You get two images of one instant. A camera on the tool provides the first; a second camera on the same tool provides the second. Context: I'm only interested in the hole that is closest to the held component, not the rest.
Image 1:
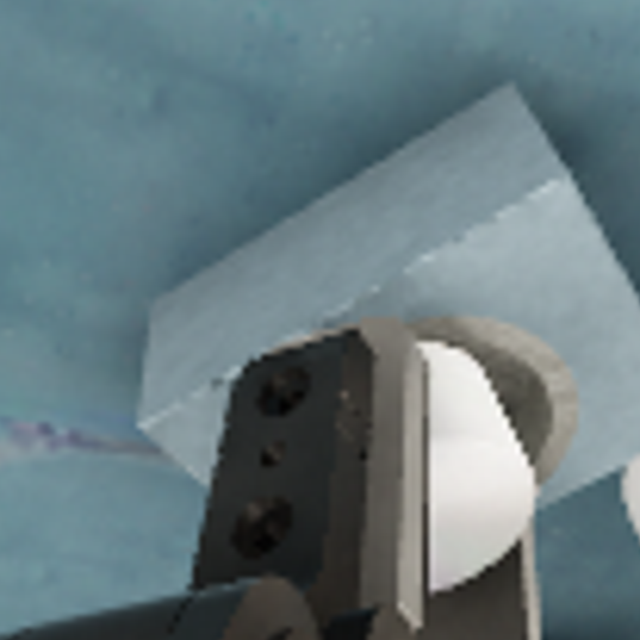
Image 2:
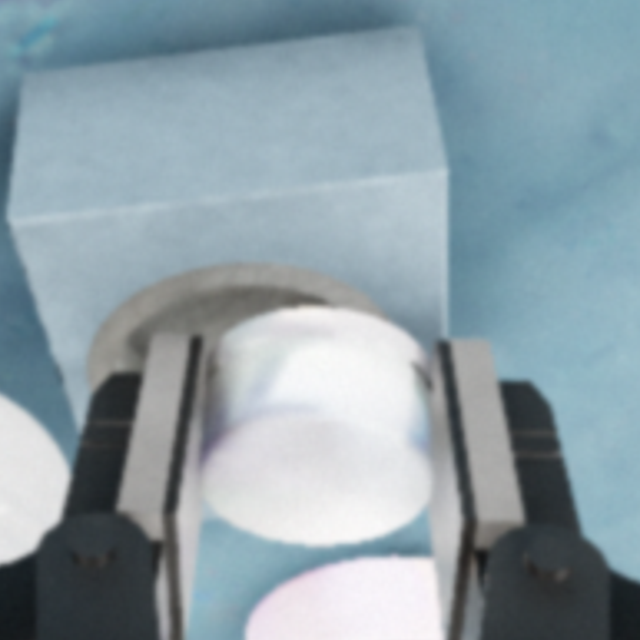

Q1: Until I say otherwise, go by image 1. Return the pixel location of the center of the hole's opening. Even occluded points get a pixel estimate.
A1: [438, 434]
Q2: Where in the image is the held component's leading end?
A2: [390, 419]
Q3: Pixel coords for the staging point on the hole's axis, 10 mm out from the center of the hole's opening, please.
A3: [450, 485]
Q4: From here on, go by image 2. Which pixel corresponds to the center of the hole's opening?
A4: [245, 373]
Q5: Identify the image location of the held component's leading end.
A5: [318, 372]
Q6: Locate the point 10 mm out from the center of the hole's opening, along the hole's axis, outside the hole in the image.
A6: [247, 429]
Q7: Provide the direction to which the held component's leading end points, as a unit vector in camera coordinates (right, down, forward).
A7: [0.07, -0.80, 0.60]
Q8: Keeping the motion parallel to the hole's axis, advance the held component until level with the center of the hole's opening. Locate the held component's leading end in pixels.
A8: [316, 353]
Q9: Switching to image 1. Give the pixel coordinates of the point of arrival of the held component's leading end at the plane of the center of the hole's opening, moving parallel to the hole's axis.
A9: [386, 402]
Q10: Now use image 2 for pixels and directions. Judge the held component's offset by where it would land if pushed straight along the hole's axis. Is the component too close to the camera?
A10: Yes.
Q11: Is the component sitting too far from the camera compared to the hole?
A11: No
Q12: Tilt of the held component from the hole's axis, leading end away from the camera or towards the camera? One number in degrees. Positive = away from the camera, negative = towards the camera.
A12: -2.0
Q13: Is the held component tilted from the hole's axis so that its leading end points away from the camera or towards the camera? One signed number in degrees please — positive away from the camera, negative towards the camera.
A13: -2.0
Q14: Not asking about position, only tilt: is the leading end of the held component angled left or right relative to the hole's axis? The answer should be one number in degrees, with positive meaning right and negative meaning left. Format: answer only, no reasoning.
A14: 5.6
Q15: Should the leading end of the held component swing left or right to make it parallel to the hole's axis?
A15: Left
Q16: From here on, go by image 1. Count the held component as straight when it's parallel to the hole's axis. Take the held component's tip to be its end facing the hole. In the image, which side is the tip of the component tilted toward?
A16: Left
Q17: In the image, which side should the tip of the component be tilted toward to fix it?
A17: Right
